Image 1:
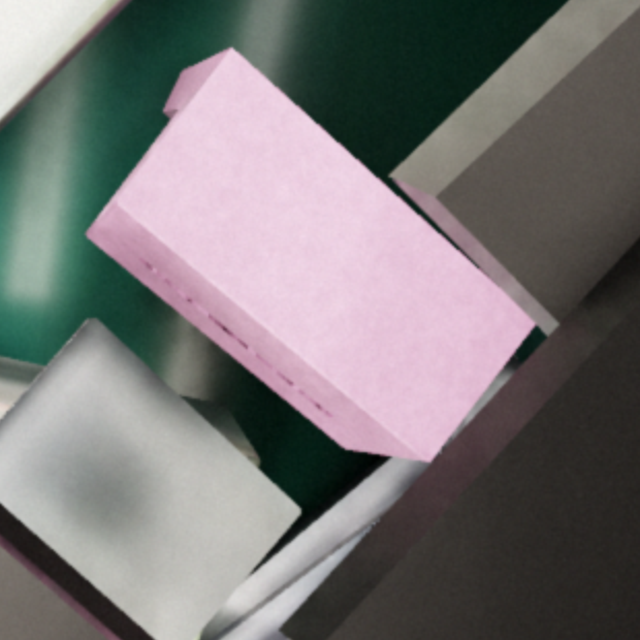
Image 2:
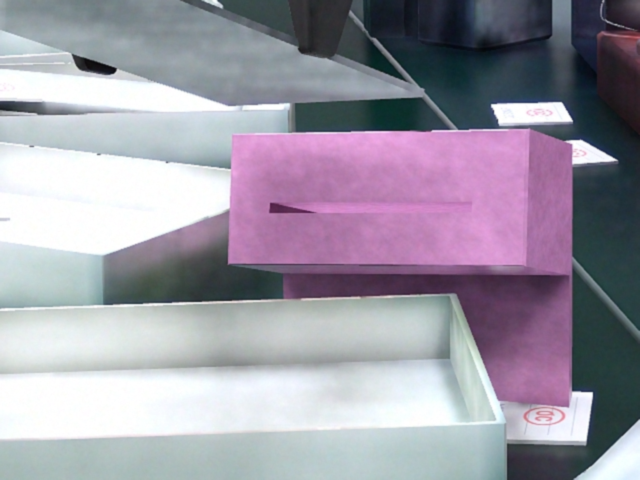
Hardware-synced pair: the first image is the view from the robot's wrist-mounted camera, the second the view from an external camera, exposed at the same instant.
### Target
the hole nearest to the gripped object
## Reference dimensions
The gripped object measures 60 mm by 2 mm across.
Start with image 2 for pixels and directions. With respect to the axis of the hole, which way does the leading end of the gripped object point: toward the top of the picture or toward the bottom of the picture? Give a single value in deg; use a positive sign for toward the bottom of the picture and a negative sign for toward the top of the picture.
1
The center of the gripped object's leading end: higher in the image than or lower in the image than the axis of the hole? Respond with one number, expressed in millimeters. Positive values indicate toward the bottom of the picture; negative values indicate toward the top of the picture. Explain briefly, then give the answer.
Leading end at [325, 98], hole at [369, 207]
Gap along the axis ≈ 24.3 mm
Pushed straight in, it lands at [359, 109]
Its miss has a component of 92.2 px toward the top of the picture
Scale that way ≈ 3.58 px/mm
Offset = 92.2 / 3.58 = 25.8 mm
Answer: -25.8
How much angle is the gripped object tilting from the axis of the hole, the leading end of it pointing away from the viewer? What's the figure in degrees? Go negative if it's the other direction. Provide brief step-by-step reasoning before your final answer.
If it were straight, the gripped object would be seen about 24° from end-on
It's seen about 29° from end-on
Its back end leans 29 - 24 = 5° away from the viewer, so its leading end points toward the viewer
Answer: -5
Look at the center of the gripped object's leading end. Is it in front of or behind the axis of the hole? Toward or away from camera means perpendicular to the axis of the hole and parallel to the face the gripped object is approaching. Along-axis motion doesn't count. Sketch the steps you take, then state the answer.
Image 2: leading end at [325, 98], hole at [369, 207]
Image 1: leading end at [198, 414], hole at [237, 339]
Let g be the gap along the axis, d the offset away from image 2's camera, and s the offset downward in image 2
s ≈ -25.8 mm
In image 2 it looks 18.1 mm out along the axis: 0.39 g + 0.92 d + 0.04 s = 18.1
In image 1 it looks 16.5 mm out along the axis: 0.97 g - 0.12 d + 0.22 s = 16.5
Solving: g = 24.2 mm, d = 10.6 mm
Answer: Behind
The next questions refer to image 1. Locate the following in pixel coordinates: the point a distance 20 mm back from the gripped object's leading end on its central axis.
[135, 488]
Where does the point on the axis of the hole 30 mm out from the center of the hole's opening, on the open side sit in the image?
[160, 439]
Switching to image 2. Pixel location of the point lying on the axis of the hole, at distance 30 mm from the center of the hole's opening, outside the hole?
[326, 197]
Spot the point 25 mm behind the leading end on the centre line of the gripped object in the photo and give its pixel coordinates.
[282, 82]
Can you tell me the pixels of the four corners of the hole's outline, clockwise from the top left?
[269, 202], [472, 201], [471, 212], [269, 213]
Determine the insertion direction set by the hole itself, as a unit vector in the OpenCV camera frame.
[0.39, 0.07, 0.92]
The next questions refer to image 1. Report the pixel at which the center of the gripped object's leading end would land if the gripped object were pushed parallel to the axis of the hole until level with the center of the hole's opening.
[271, 320]
